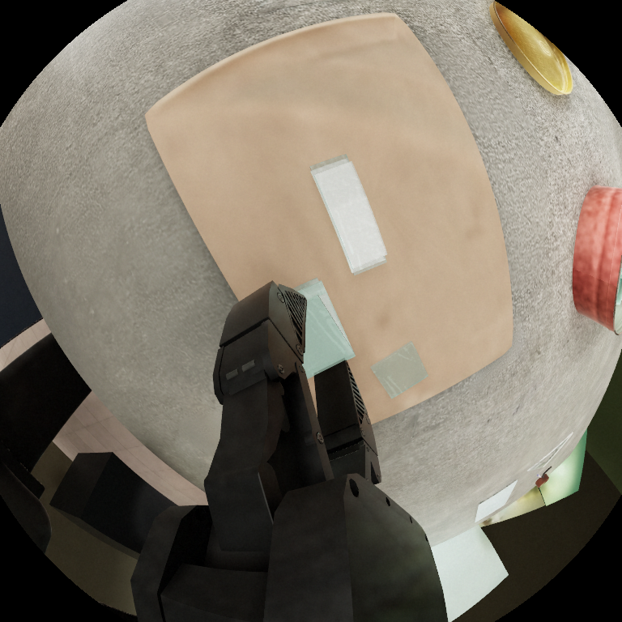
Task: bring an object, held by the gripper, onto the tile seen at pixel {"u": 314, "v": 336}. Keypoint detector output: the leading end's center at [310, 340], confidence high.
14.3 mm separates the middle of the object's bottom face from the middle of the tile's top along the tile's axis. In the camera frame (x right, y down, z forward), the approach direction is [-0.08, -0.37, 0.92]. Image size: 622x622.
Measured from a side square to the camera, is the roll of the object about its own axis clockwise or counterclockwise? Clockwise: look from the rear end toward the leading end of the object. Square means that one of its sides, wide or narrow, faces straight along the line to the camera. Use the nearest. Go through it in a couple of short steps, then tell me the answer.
Across its leading end, its midline runs from [284, 354] to [337, 325]
Square to the camera, that would run from [279, 341] to [341, 338]
So it's rolled about 30° counterclockwise
=> counterclockwise

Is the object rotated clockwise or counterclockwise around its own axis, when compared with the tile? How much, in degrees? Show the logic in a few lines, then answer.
Across its leading end, its midline runs from [284, 354] to [337, 325]
Matched to the tile, that would run from [282, 351] to [338, 328]
So it's rolled about 7° counterclockwise
=> 7° counterclockwise

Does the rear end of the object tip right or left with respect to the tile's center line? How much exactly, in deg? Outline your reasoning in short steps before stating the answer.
Leading end at [310, 340]
10 mm back along its center line: [310, 347]
If it were straight, that would be at [311, 347]
The difference has a component of 0.8 px left
At about 1.48 px/mm, that's 0.8 / 1.48 = 0.5 mm
Its rear end leans asin(0.5 / 10) = 3° that way, so its leading end points right
=> 3° left

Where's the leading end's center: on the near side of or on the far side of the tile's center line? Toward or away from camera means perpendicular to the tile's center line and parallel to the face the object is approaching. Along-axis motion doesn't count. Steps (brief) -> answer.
Leading end at [310, 340], tile at [314, 336]
Gap along the axis ≈ 14.3 mm
Pushed straight on, it lands at [308, 331]
Its miss has a component of 6.2 px to the near side
Scale that way ≈ 1.16 px/mm
Offset = 6.2 / 1.16 = 5.3 mm
=> near side

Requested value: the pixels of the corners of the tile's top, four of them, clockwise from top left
[271, 319], [326, 293], [352, 352], [302, 373]

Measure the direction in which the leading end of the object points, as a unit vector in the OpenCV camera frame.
[-0.02, -0.38, 0.93]

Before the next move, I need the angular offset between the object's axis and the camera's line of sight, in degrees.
29

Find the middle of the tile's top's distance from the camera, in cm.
19.2 cm

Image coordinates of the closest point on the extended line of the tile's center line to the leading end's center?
[315, 345]
